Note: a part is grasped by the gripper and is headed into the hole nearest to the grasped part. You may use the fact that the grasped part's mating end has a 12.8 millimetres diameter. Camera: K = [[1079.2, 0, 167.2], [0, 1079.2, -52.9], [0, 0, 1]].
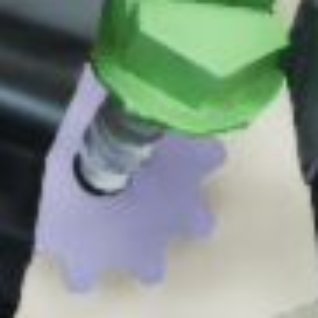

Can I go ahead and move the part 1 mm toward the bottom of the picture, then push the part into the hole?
No. That move goes the wrong way. Swing the part's top 15° left and 23° toward the bottom of the picture, pivoting on its lower end. Shift the part 1 mm toward the top of the picture. Then push it straight in.
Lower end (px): (105, 164)
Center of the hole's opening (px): (103, 165)
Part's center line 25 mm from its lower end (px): (145, 104)
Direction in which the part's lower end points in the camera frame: [-0.32, 0.57, 0.75]
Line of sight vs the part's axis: 30°
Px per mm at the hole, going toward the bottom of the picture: 4.7
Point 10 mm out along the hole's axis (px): (104, 163)
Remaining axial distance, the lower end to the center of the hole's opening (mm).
Can't tell exactly from nearly end-on: about 17 to 42 mm. A look from the side would help.
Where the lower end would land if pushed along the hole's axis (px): (103, 167)
